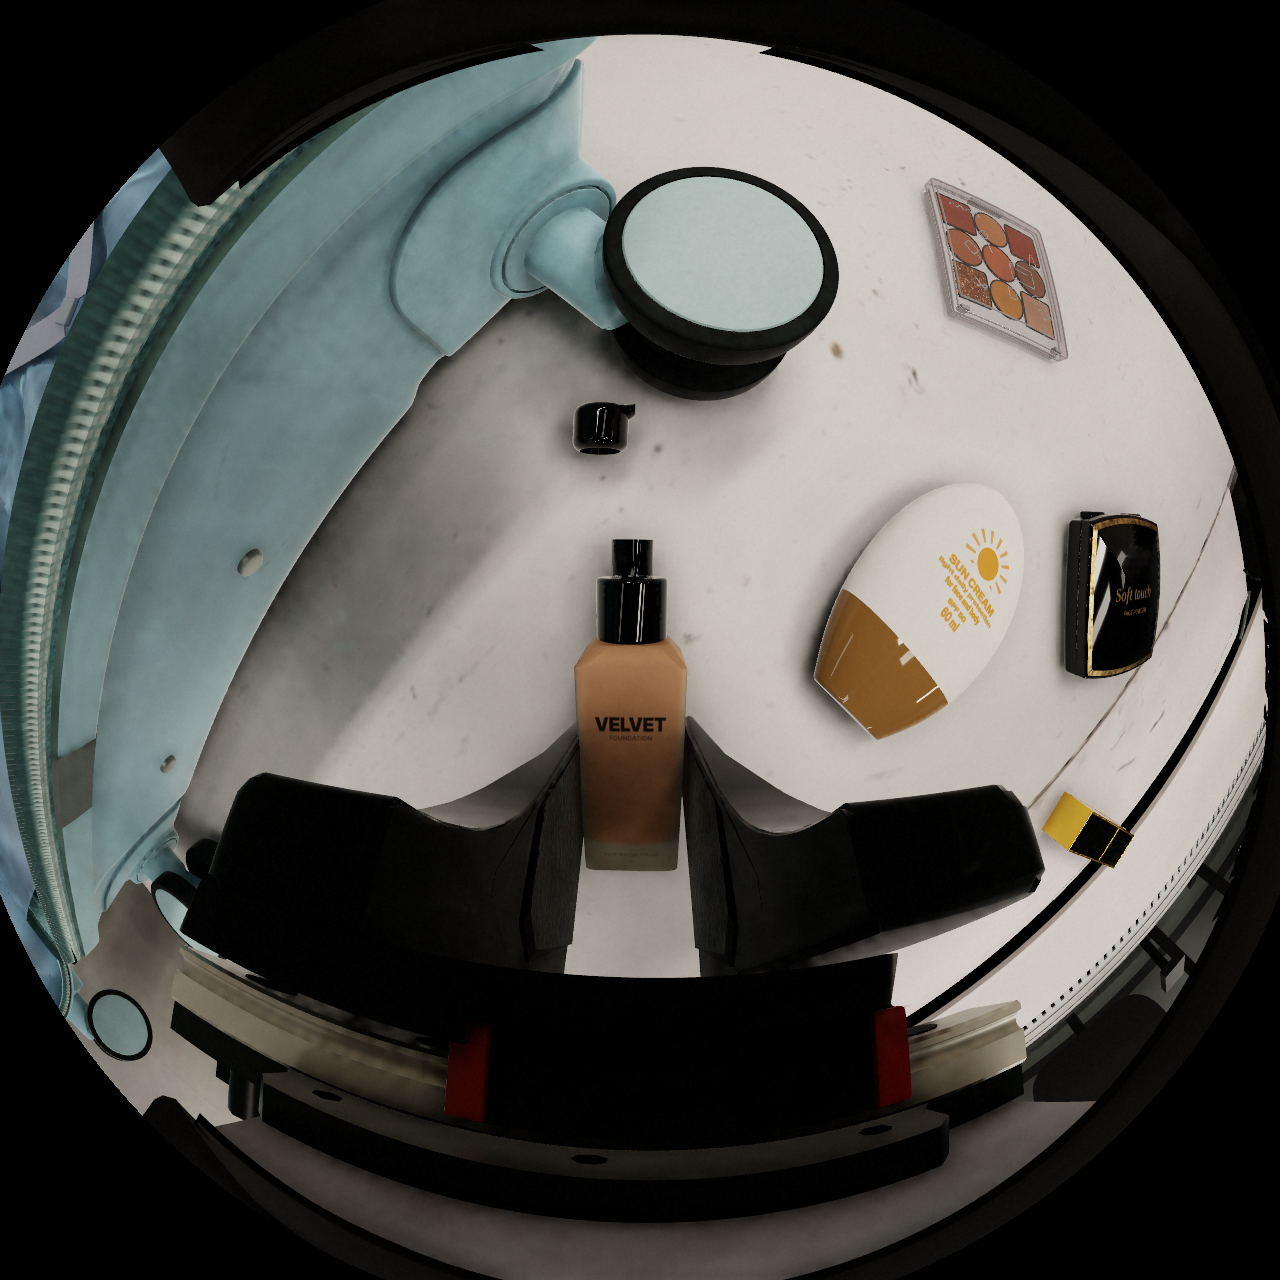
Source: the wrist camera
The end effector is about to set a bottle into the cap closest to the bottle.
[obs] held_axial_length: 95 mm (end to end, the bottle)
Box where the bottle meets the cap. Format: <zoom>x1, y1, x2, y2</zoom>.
<zoom>480, 340, 780, 640</zoom>
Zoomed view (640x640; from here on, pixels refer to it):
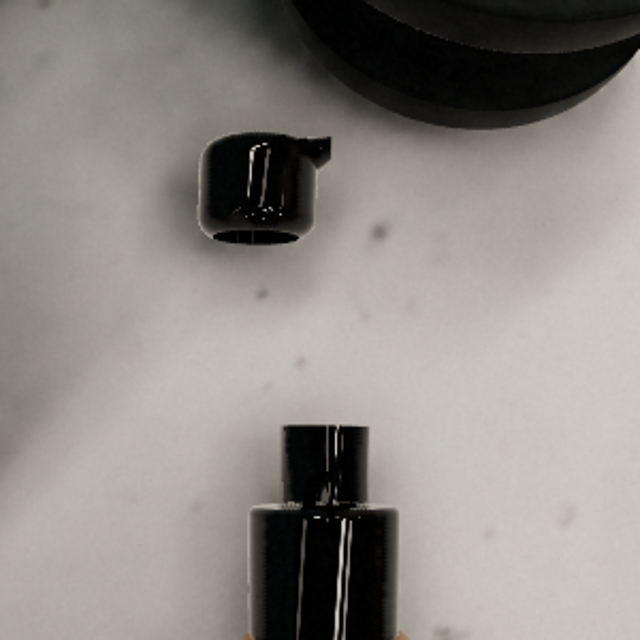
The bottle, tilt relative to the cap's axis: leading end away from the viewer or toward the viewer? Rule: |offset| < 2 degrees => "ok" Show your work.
If it were straight, the bottle would be seen about 90° from end-on
It's seen about 89° from end-on
Its back end leans 90 - 89 = 1° toward the viewer, so its leading end points away from the viewer
=> ok
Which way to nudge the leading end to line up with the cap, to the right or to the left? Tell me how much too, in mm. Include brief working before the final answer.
Leading end at (324, 425), cap at (255, 237)
Gap along the axis ≈ 24.2 mm
Pushed straight in, it lands at (329, 235)
Its miss has a component of 73.9 px to the right
Scale that way ≈ 7.96 px/mm
Offset = 73.9 / 7.96 = 9.3 mm
=> Left, 9.3 mm
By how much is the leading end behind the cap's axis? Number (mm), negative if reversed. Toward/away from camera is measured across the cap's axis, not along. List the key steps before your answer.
Leading end at (324, 425), cap at (255, 237)
Gap along the axis ≈ 24.2 mm
Pushed straight in, it lands at (329, 235)
Its miss has a component of 2.9 px toward the viewer
Scale that way ≈ 1.41 px/mm
Offset = 2.9 / 1.41 = 2.1 mm
=> -2.1
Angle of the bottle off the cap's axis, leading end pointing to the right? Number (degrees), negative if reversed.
-1
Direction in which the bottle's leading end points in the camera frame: [0.00, -0.98, -0.19]
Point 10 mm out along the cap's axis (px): (253, 313)
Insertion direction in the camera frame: [0.03, -0.98, -0.21]
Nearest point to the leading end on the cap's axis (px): (251, 424)
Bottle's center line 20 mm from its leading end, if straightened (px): (321, 583)
